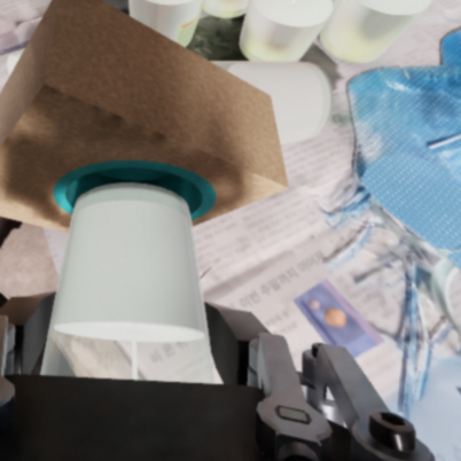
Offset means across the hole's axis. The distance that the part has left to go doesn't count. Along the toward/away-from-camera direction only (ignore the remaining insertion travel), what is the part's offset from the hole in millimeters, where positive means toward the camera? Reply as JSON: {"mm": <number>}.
{"mm": -2.7}

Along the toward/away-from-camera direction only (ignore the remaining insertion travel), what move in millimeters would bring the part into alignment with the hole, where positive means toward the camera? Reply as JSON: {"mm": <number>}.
{"mm": 2.7}

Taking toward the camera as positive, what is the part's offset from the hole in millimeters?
-2.7 mm
